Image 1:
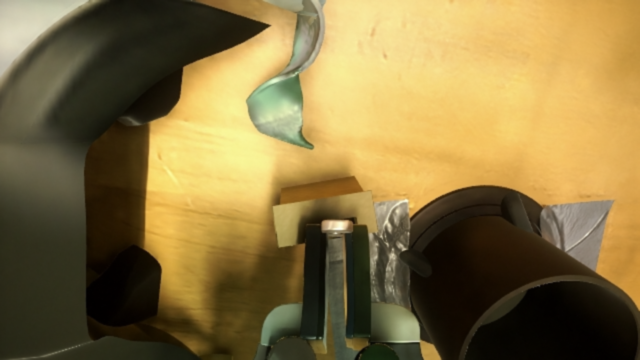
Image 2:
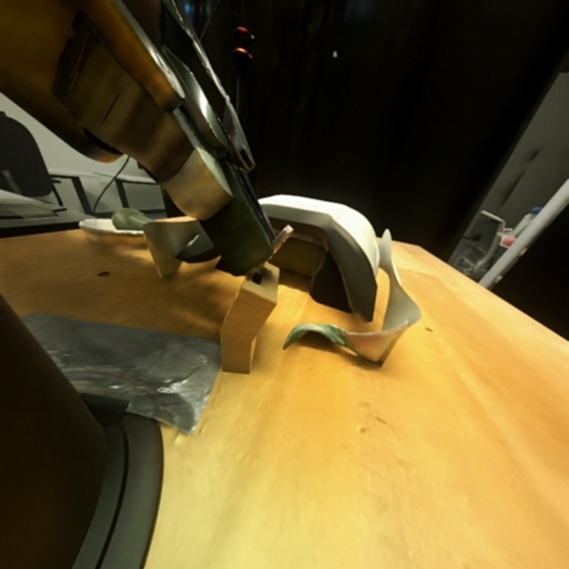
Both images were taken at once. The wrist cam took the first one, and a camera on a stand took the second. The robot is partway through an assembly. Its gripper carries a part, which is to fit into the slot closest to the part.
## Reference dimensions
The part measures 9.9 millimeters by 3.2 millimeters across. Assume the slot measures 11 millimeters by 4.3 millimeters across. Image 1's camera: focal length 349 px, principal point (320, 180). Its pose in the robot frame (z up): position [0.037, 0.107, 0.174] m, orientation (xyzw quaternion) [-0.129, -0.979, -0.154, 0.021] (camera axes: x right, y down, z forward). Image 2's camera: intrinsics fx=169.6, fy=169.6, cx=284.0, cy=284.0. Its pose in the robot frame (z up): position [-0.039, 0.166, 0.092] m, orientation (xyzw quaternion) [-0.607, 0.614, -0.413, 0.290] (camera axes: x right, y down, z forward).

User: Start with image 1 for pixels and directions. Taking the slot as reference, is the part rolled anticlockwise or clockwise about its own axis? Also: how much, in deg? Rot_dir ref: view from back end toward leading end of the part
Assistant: clockwise, 10°
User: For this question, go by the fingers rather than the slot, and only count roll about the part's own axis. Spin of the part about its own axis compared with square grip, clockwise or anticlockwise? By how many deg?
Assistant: clockwise, 1°
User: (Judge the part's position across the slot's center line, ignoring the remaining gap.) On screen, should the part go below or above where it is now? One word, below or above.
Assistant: above
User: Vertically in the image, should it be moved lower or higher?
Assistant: Higher
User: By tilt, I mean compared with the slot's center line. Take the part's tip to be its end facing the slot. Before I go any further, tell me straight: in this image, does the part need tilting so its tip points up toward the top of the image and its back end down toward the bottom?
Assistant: Yes
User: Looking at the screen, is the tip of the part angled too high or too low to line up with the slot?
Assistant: Too low
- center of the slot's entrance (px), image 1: (343, 224)
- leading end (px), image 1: (335, 232)
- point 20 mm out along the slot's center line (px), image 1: (346, 228)
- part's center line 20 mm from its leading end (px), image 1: (337, 226)
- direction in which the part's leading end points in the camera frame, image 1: [0.02, 0.24, 0.97]
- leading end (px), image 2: (257, 267)
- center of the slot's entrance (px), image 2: (257, 278)
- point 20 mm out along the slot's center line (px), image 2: (277, 241)
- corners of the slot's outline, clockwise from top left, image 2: (255, 271), (262, 275), (260, 285), (251, 281)
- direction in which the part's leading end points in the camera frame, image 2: [-0.64, 0.67, 0.37]
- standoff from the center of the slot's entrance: 3.5 mm
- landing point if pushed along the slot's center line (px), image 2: (254, 273)
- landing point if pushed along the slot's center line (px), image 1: (335, 231)
